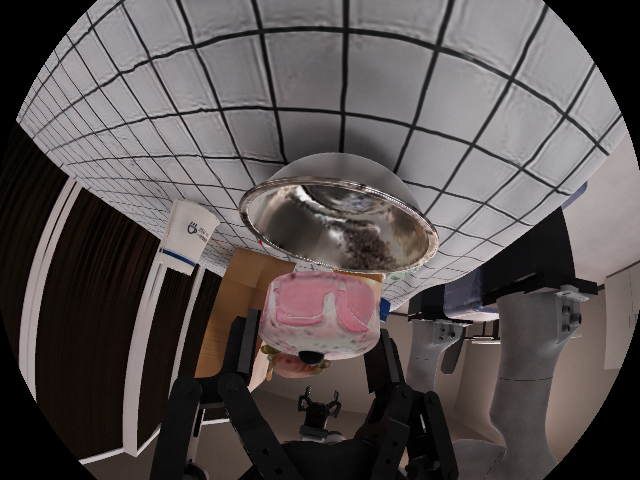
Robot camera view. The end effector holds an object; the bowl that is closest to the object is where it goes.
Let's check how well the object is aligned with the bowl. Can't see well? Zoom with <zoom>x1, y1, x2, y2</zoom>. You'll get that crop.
<zoom>120, 80, 510, 470</zoom>
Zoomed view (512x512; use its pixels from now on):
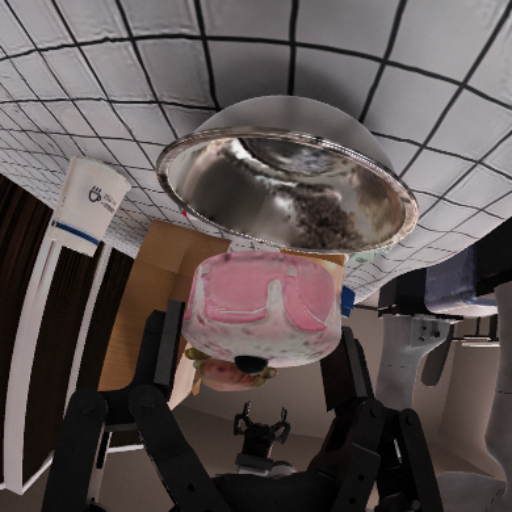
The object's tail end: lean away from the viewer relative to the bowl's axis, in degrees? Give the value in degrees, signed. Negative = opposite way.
-13
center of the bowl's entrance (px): (282, 214)
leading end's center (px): (266, 279)
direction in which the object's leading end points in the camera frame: [0.08, -0.82, 0.57]
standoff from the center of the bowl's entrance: 34.3 mm
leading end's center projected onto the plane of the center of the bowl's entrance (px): (281, 213)
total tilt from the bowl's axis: 15 deg
